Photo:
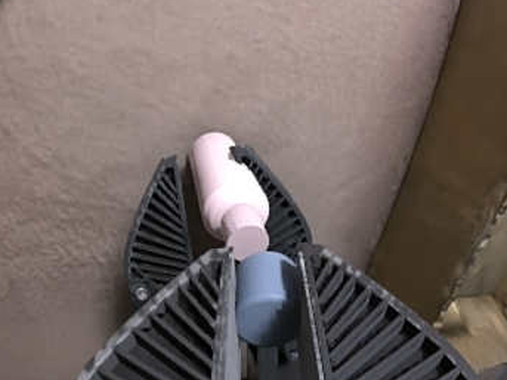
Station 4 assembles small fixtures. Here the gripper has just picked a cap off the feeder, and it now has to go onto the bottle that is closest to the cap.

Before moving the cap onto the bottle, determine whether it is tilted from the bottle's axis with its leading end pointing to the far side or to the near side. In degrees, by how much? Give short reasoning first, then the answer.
If it were straight, the cap would be seen about 43° from end-on
It's seen about 39° from end-on
Its tail end leans 43 - 39 = 4° to the near side, so its leading end points to the far side
Answer: Far side, 4°
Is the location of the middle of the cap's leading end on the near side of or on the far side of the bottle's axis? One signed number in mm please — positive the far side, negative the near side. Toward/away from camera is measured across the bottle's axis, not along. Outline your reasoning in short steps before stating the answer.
Leading end at [266, 276], bottle at [248, 244]
Gap along the axis ≈ 16.2 mm
Pushed straight on, it lands at [250, 237]
Its miss has a component of 4.8 px to the near side
Scale that way ≈ 3.04 px/mm
Offset = 4.8 / 3.04 = 1.6 mm
Answer: -1.6
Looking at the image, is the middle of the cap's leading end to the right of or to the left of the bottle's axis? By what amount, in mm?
Right, 1.2 mm
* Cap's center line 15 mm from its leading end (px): [269, 324]
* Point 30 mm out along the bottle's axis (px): [280, 326]
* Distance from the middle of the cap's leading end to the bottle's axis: 2.0 mm
